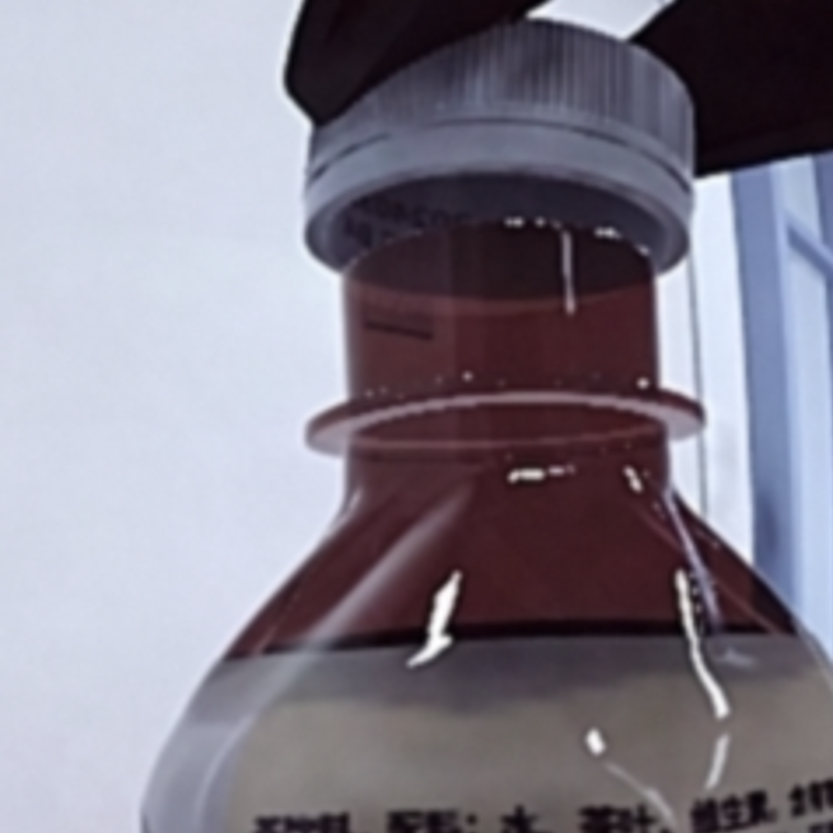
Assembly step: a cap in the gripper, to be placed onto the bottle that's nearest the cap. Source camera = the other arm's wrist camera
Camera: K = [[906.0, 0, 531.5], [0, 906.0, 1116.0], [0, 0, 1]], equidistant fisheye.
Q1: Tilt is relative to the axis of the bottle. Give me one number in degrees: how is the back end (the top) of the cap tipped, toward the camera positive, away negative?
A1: -2°
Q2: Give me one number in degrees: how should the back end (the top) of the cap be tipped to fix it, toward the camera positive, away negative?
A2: +2°
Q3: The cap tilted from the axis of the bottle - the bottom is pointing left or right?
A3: Left
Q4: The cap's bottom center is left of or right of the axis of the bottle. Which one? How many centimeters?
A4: 0.00 cm
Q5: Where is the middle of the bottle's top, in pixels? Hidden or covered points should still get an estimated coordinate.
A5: (498, 273)
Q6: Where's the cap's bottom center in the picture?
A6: (496, 243)
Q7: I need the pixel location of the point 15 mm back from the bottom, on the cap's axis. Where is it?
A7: (503, 104)
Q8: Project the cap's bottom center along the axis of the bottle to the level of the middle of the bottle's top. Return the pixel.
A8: (497, 272)
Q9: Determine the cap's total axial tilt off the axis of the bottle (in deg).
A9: 4 degrees
